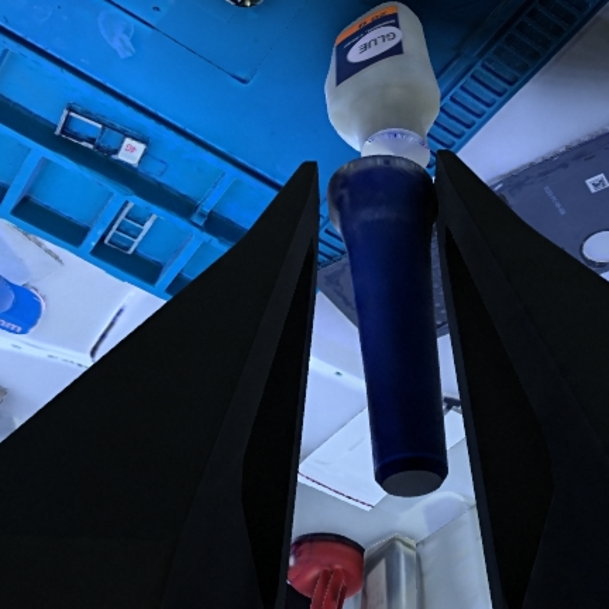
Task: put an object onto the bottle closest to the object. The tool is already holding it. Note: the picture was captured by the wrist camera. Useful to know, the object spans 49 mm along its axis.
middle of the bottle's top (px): (395, 155)
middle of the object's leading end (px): (380, 190)
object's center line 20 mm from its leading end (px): (390, 278)
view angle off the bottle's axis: 38 degrees
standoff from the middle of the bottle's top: 23.9 mm
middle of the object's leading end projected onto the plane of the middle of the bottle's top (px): (377, 124)
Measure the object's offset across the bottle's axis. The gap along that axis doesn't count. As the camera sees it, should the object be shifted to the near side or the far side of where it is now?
the far side
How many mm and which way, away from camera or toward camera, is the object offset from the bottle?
10.0 mm toward the camera.
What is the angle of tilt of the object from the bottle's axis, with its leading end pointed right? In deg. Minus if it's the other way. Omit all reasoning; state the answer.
-3
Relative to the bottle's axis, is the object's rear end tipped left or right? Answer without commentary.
right
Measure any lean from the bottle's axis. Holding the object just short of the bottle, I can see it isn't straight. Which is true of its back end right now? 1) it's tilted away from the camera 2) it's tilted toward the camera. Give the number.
1
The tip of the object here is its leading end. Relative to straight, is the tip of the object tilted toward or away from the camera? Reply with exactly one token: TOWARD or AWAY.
TOWARD
